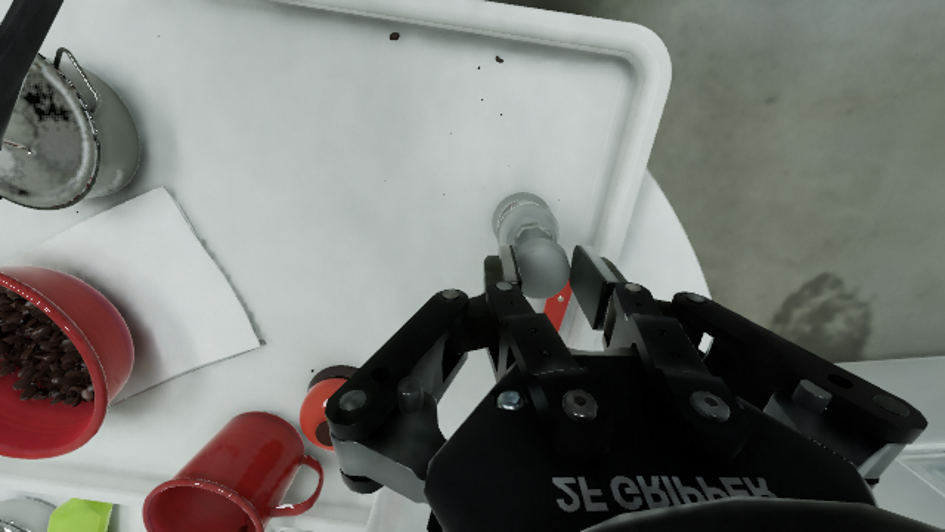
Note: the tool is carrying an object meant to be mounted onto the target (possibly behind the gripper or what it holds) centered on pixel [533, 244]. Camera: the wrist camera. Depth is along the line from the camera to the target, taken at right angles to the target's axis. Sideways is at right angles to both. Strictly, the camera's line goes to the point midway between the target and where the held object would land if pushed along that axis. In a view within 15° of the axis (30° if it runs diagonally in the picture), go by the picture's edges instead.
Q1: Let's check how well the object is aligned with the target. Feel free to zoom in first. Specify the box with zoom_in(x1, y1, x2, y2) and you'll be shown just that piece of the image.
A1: zoom_in(450, 160, 600, 310)
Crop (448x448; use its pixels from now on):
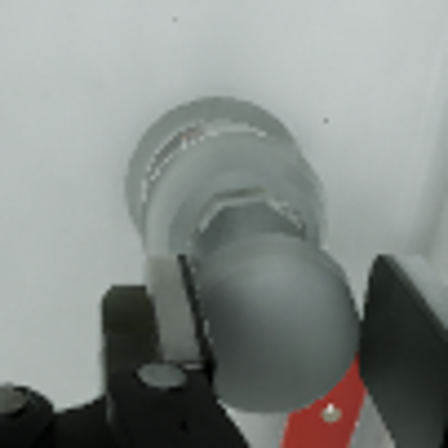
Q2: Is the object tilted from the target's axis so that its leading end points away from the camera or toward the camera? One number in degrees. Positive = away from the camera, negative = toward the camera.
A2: -6
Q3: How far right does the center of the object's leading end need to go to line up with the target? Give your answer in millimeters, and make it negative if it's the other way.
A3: 3
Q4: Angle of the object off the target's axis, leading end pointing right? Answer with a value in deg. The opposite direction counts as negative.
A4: 0
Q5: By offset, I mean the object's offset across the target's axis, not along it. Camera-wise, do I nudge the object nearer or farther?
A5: nearer
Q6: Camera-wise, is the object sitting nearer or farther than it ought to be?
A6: farther
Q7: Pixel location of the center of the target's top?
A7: [248, 253]
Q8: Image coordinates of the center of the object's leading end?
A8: [263, 319]
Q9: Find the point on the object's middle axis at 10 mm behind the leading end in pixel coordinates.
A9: [275, 344]
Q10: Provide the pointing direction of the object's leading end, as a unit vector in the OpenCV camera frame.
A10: [-0.02, -0.39, 0.92]
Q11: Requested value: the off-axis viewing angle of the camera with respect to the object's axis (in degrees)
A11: 26°
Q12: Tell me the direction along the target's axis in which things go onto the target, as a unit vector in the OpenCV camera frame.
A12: [0.04, -0.31, 0.95]
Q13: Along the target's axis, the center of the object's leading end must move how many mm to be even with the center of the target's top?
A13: Hard to tell at this size: roughly 18 to 39 mm. A closer look would help.
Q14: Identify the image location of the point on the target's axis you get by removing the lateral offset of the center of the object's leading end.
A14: [272, 300]
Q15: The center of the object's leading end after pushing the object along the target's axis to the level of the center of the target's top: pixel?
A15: [241, 270]
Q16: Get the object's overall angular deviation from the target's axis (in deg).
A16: 6°
